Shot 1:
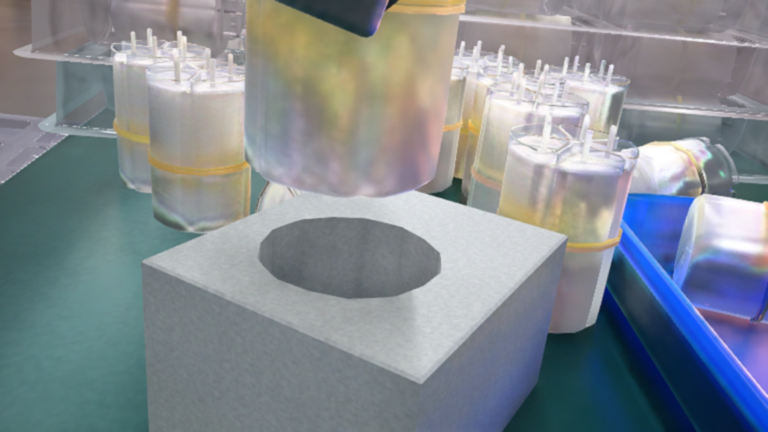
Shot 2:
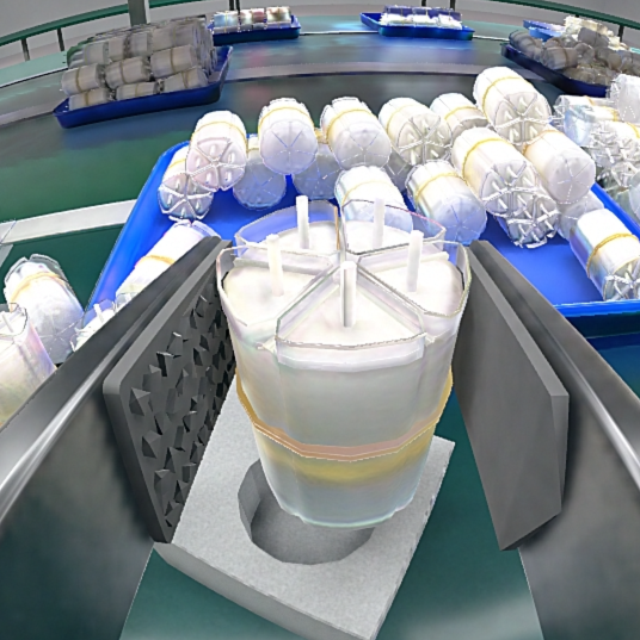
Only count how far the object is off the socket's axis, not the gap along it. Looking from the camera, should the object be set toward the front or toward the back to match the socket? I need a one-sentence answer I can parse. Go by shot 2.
It should be set toward the back.
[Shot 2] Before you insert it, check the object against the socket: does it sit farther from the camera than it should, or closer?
Closer
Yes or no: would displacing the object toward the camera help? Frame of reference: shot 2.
No
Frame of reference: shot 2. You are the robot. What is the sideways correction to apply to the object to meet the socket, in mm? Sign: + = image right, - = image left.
-9 mm
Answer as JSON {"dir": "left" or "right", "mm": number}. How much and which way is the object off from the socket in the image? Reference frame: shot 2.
{"dir": "right", "mm": 9}
